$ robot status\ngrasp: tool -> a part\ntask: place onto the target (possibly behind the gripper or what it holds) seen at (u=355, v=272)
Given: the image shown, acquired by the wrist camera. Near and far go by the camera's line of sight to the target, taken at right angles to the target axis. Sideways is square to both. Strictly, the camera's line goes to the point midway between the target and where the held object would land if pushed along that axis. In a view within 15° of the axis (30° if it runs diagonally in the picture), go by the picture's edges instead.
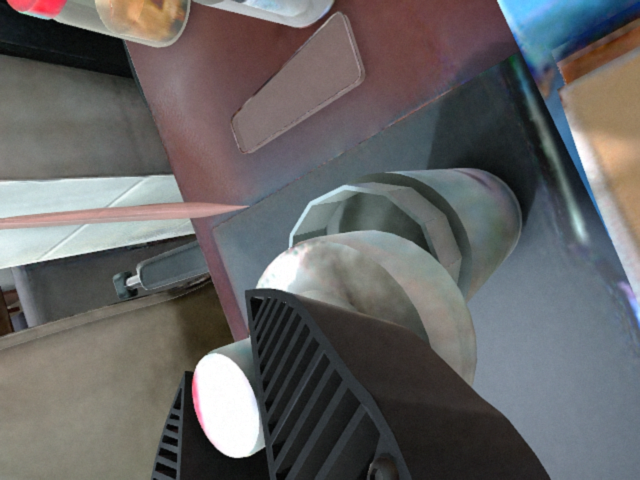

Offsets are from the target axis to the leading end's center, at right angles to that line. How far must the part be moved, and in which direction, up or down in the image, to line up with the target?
18.1 mm up
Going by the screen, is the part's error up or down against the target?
The error is down on the screen.
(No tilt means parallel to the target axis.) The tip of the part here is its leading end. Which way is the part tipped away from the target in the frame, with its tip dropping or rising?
dropping
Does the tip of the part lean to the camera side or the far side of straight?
It leans to the camera side, by 2°.
